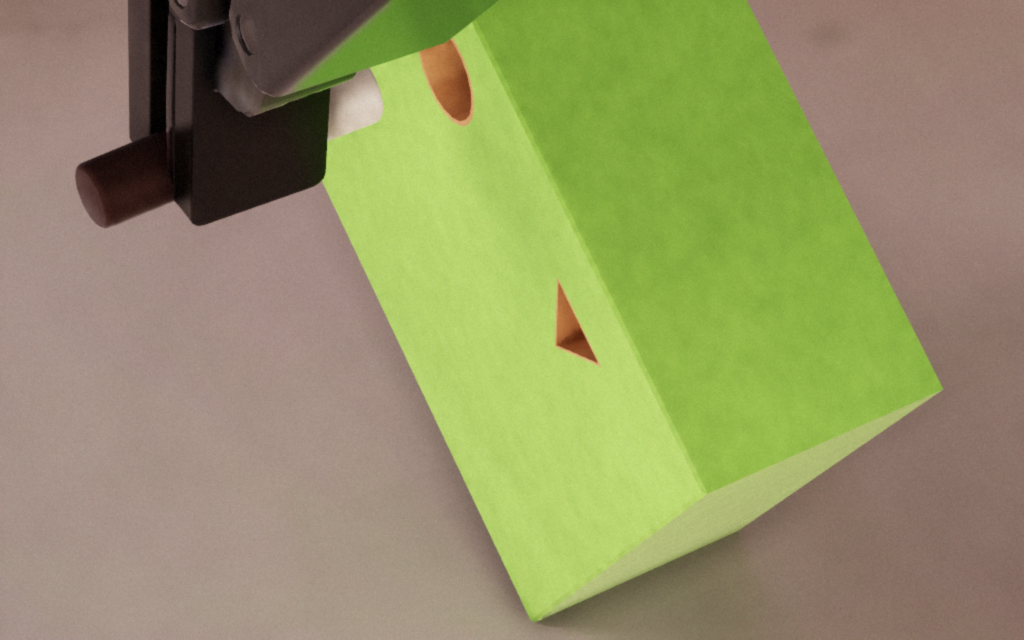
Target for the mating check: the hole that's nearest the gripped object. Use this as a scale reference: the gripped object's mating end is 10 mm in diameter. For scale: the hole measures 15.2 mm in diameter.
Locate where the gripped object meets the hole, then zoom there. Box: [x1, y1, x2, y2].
[300, 0, 500, 200]
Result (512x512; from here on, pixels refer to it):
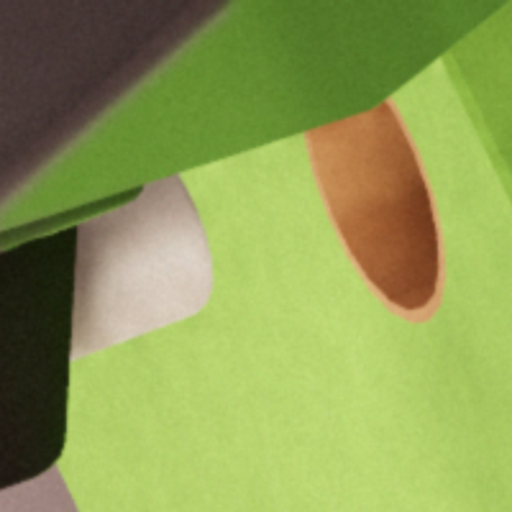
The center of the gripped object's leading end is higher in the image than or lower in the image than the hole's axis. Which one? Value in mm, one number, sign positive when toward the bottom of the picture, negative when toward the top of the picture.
-1.6
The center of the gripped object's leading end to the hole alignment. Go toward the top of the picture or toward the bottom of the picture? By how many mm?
Down, 1.6 mm
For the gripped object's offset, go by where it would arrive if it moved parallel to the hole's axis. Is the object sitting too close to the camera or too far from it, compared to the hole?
Too close
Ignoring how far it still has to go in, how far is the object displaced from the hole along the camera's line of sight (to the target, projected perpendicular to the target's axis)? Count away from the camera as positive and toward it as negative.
-2.5 mm
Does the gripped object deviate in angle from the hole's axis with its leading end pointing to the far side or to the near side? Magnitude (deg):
Far side, 1.4 deg
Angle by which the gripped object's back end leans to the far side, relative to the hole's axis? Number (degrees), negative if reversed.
-1.4
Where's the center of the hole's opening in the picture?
(372, 184)
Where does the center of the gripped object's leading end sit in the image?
(174, 226)
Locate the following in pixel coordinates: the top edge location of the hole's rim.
(325, 57)
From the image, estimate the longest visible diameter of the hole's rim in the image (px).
268 px
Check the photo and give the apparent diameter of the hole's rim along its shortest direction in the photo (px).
98 px
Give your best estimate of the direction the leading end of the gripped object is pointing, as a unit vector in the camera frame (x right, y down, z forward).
[0.85, -0.36, 0.38]
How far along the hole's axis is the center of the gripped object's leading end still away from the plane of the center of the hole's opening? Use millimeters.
13.1 mm
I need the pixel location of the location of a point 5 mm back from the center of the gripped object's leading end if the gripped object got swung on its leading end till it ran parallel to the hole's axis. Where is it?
(95, 255)
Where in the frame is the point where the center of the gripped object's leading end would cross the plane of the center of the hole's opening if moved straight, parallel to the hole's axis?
(377, 151)
